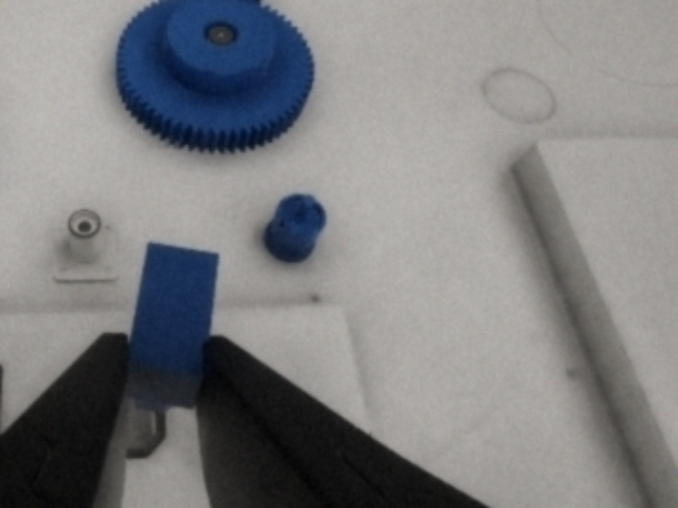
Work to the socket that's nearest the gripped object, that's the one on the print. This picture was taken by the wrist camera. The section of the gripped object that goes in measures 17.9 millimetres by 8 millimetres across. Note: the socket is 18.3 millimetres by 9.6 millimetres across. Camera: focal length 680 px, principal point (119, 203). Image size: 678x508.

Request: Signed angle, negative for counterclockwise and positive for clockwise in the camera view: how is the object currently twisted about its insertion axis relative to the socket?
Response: 14°
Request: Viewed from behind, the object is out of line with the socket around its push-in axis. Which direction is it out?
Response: Clockwise
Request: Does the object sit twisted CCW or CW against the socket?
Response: It sits twisted 14° CW.
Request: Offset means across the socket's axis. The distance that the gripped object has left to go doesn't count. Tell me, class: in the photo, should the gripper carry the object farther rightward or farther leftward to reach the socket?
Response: It should carry it farther leftward.
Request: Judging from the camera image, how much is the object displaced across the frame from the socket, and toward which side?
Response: 4.4 mm toward the right
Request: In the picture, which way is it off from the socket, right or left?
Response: right
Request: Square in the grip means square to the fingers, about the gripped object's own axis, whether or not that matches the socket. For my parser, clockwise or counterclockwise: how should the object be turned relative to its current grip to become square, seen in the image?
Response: counterclockwise
